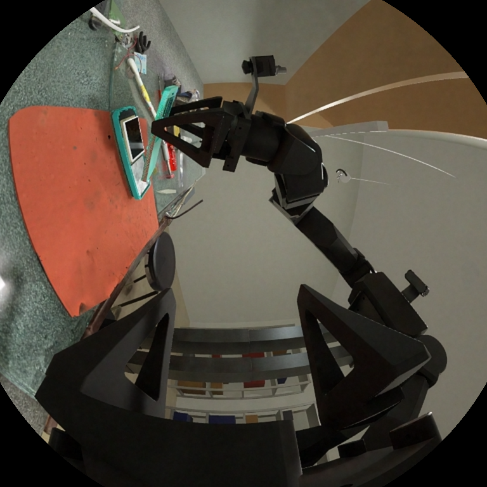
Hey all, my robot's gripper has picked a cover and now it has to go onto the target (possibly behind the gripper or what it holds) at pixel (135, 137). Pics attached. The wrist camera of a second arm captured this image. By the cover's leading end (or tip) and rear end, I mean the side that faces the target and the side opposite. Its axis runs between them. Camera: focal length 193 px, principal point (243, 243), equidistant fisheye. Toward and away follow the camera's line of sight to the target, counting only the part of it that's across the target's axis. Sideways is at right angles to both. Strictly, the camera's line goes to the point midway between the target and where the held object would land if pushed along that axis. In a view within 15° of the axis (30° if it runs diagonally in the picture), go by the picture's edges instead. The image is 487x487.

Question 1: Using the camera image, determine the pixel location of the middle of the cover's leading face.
(153, 134)
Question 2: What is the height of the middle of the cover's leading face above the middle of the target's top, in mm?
26.9 mm
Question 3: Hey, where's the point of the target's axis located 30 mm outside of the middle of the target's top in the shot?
(155, 133)
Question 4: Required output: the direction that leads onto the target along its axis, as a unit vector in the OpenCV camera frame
[-1.00, 0.02, -0.04]
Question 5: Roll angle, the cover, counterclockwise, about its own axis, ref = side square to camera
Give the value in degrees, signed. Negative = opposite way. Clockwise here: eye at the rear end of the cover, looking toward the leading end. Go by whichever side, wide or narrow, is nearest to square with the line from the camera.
21
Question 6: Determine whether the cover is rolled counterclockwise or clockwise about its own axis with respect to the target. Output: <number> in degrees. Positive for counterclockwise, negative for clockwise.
4
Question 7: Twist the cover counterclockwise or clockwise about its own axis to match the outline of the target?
clockwise
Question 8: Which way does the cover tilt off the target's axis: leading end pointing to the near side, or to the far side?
near side
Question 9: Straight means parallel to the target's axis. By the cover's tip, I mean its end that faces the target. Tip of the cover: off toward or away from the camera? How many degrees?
Toward, 11°
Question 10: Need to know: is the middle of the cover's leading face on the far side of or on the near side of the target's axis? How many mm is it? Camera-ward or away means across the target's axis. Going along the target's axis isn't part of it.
Unclear from this view: probably between 5.0 mm to the near side and 8.0 mm to the far side. A closer look or another angle would help.
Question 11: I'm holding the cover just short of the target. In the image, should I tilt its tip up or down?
Down
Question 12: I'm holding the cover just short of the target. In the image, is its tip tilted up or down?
Up
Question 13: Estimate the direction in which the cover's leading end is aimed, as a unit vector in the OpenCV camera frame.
[-0.89, -0.20, -0.40]
